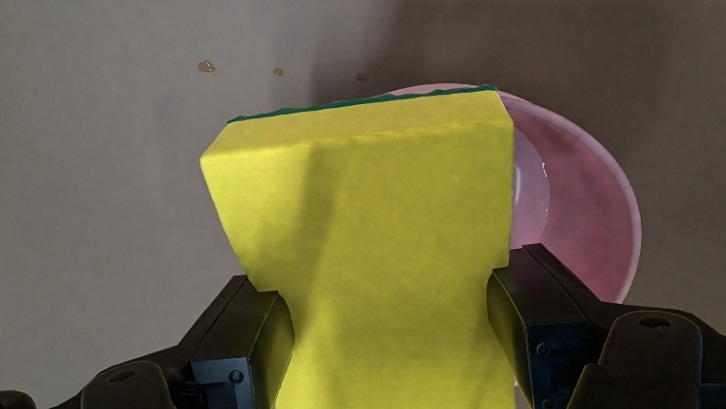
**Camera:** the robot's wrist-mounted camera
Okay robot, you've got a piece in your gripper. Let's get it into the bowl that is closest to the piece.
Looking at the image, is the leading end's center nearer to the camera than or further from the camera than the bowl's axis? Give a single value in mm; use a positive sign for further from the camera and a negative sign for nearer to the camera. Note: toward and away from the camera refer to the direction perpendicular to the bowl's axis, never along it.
-24
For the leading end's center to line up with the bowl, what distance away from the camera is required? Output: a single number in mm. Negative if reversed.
24
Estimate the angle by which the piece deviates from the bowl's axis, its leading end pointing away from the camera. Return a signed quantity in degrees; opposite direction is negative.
5
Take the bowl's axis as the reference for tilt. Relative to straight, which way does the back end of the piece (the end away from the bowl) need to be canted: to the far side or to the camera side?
Far side
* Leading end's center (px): [381, 260]
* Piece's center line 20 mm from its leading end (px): [381, 302]
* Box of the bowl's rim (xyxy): [258, 103, 632, 397]
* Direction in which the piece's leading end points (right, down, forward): [0.03, -0.45, 0.89]
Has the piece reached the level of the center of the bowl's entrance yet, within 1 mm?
No
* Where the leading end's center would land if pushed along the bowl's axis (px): [381, 224]
